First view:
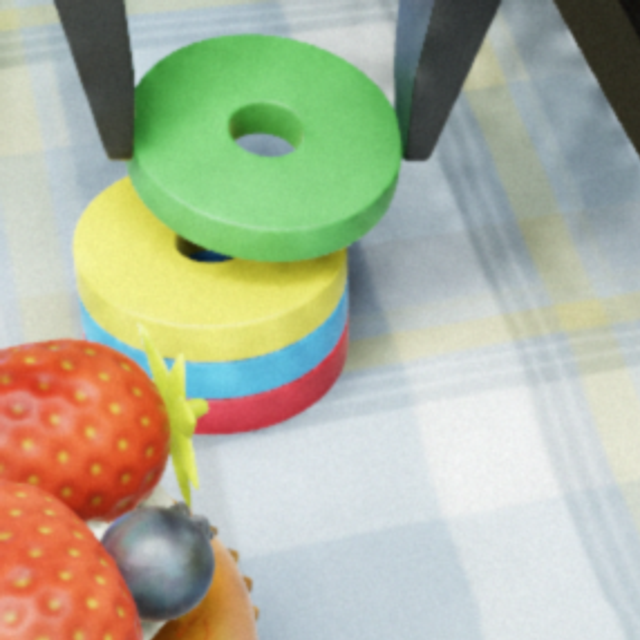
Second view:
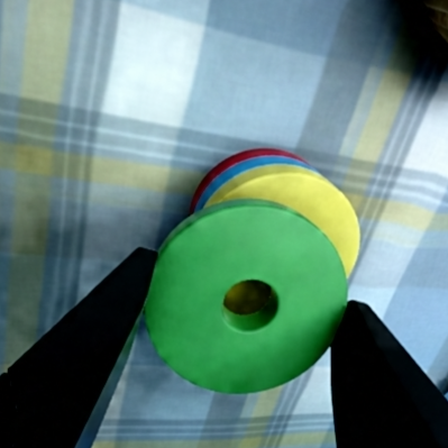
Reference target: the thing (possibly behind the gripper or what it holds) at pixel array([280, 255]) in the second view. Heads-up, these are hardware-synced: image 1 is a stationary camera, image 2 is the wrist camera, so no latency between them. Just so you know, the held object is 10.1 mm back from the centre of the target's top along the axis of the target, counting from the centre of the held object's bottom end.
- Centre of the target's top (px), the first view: (211, 237)
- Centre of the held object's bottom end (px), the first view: (263, 161)
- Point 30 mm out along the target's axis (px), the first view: (202, 87)
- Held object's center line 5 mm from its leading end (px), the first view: (265, 140)
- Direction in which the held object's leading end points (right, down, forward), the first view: [-0.24, 0.59, 0.77]
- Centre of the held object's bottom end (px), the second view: (245, 290)
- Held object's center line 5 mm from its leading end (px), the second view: (248, 300)
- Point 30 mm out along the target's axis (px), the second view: (320, 333)
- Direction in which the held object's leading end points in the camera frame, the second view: [-0.17, -0.25, 0.95]
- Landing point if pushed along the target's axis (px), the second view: (238, 268)
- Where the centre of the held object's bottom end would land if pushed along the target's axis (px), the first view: (264, 210)
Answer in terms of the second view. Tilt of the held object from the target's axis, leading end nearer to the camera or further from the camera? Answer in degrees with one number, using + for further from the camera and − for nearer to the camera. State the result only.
11
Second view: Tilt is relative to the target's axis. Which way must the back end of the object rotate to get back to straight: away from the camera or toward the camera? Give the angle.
Away from the camera, 11°
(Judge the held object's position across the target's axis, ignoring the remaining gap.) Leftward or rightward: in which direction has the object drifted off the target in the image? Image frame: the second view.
Leftward
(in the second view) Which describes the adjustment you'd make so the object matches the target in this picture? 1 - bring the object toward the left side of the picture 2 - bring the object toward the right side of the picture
2
